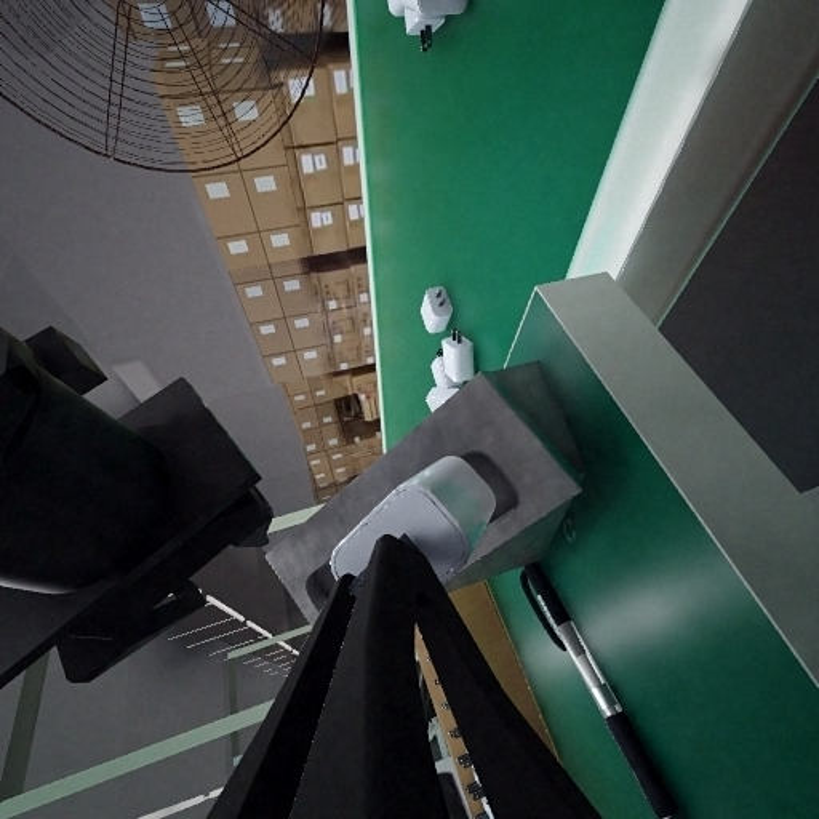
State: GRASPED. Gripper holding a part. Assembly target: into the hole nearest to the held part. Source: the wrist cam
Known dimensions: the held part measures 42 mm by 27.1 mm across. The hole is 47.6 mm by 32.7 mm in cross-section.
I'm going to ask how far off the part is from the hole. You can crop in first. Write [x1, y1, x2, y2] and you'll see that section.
[370, 370, 580, 580]
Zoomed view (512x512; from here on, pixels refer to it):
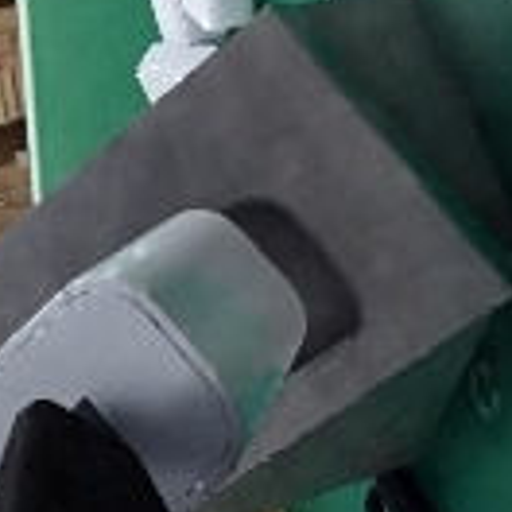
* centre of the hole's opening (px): (222, 323)
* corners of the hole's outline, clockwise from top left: (76, 323), (264, 175), (384, 324), (181, 464)
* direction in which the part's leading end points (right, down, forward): [0.36, -0.07, 0.93]
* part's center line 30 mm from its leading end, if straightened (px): (104, 414)
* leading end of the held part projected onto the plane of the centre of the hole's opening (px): (214, 289)
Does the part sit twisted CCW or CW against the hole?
It sits twisted 5° CCW.
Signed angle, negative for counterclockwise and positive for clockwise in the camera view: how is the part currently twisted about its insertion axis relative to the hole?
-5°
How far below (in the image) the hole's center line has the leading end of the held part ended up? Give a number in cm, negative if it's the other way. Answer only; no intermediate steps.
-0.62
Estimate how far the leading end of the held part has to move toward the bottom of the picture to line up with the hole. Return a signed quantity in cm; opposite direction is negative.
0.62
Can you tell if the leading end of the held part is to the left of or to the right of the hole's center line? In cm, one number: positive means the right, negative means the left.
-0.16
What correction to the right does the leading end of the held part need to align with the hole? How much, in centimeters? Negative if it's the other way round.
0.16
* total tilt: 1°
